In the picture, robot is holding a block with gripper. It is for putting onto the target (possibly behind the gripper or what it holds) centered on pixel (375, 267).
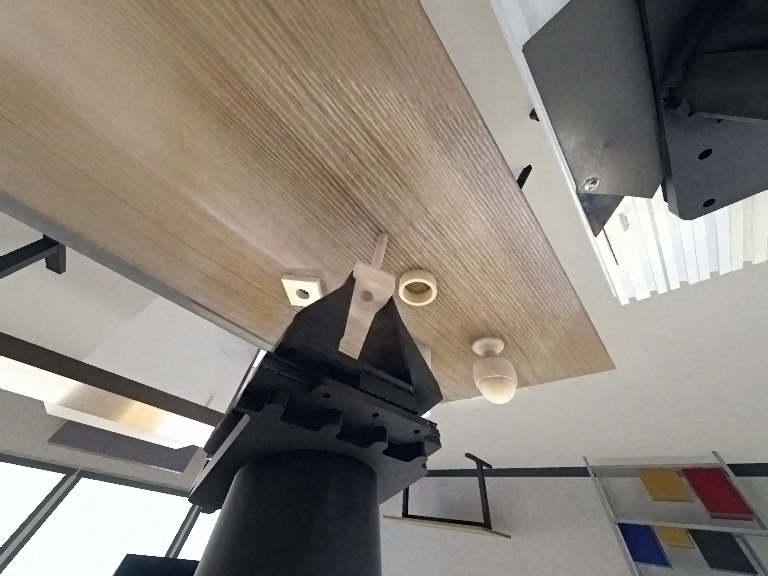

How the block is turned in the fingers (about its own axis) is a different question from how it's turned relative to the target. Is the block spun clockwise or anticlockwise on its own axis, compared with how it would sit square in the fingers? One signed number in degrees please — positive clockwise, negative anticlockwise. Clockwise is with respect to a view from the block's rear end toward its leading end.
-12
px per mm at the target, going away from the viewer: 1.0
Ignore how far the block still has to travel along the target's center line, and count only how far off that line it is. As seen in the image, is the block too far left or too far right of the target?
Too far left
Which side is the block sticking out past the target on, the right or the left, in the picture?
left
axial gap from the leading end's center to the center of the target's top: 22 mm
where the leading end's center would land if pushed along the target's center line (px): (374, 264)
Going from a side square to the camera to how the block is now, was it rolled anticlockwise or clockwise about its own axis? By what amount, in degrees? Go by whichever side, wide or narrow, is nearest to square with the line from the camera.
clockwise, 14 degrees
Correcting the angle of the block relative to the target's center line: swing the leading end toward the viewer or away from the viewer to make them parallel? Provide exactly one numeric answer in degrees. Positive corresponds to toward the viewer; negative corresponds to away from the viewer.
3
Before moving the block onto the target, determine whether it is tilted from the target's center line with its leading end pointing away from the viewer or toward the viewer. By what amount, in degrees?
away, 3 degrees
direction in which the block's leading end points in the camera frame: [0.08, -0.64, 0.76]
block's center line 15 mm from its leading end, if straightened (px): (366, 296)
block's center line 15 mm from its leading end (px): (367, 295)
